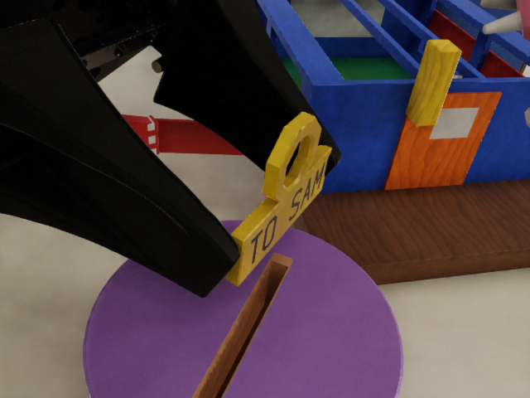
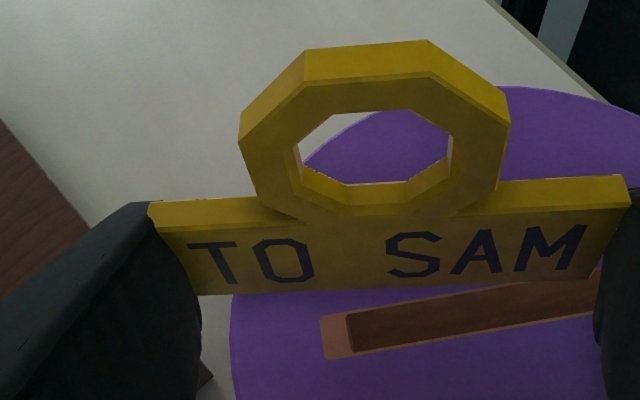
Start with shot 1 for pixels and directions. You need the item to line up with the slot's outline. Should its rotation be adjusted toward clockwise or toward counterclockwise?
It should be adjusted toward counterclockwise.
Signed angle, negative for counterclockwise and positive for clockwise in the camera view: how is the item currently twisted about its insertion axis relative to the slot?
8°
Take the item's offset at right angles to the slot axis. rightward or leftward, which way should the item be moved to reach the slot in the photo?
leftward
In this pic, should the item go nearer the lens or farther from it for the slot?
Nearer
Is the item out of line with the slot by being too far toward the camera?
No
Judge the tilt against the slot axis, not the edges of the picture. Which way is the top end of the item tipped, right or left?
It's tipped right.
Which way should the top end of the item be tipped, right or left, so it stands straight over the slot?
It should be tipped left.
